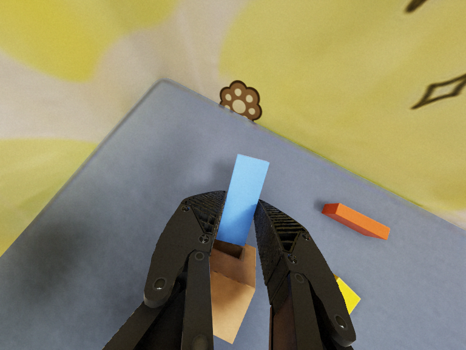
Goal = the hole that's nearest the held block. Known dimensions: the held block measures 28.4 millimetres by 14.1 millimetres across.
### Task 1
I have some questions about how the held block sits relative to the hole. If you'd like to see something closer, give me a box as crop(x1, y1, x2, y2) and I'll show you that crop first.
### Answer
crop(160, 90, 340, 270)
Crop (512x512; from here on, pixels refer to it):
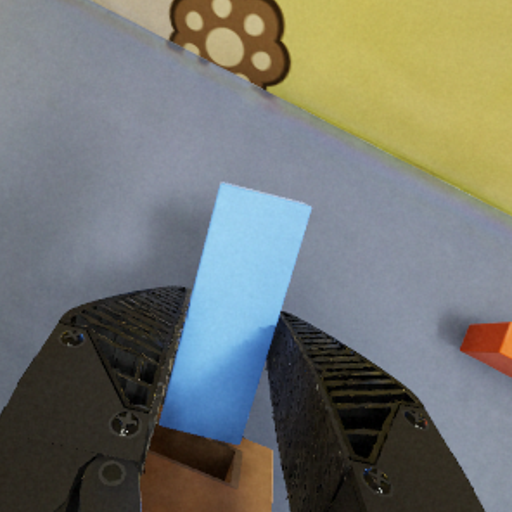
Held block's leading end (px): (200, 423)
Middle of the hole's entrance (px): (191, 449)
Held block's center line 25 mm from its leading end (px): (217, 360)
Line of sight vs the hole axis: 52 degrees
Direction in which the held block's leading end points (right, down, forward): [-0.24, 0.95, 0.19]
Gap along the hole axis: 0.0051 m
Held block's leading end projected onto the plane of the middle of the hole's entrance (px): (196, 435)
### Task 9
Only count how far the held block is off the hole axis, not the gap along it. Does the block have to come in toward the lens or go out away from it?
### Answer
in
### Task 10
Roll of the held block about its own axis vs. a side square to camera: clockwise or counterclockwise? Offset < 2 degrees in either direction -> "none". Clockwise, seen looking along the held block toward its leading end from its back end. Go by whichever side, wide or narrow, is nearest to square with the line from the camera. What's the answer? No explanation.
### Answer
Counterclockwise
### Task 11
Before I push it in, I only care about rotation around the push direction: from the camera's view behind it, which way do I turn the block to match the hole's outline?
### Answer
Clockwise
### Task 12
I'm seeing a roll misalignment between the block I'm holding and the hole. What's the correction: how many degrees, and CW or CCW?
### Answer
8° CW
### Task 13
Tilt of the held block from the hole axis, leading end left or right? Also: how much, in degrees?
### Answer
3 degrees right
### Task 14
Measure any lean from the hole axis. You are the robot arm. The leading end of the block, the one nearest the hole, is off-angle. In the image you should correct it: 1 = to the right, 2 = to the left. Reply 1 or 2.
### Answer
2
